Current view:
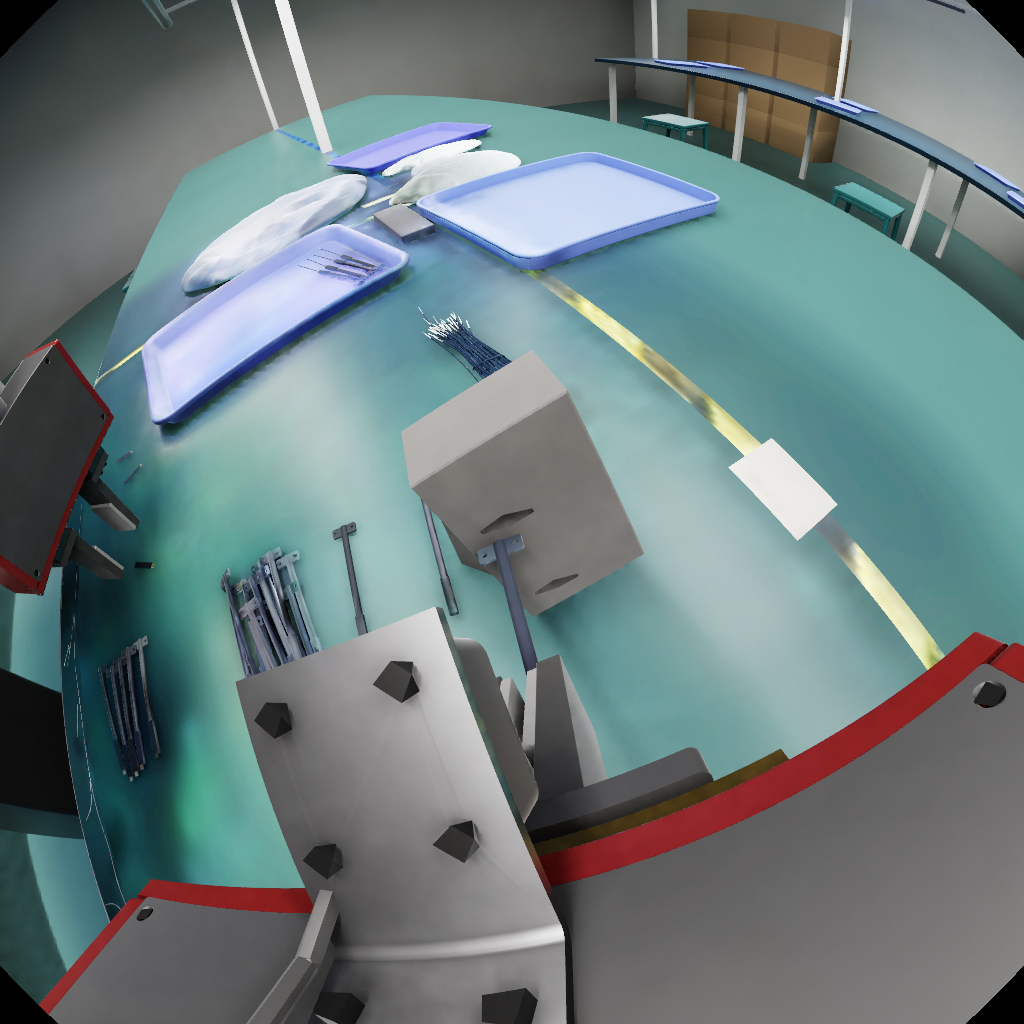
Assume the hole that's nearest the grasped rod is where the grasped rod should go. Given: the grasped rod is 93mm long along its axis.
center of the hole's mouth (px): (506, 520)
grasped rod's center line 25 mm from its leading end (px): (511, 592)
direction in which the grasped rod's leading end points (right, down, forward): [-0.21, -0.66, 0.73]
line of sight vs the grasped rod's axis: 47°
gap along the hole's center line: 2 mm
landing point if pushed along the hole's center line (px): (496, 538)
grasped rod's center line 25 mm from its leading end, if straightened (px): (516, 590)
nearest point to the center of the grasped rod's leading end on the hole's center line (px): (508, 524)
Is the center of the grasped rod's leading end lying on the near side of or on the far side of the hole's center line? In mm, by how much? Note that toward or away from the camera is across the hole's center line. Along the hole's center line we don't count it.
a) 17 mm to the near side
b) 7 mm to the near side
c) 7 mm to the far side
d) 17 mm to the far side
c
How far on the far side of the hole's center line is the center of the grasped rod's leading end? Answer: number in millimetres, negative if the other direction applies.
7
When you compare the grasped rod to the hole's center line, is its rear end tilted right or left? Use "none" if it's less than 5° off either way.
none
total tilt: 4°
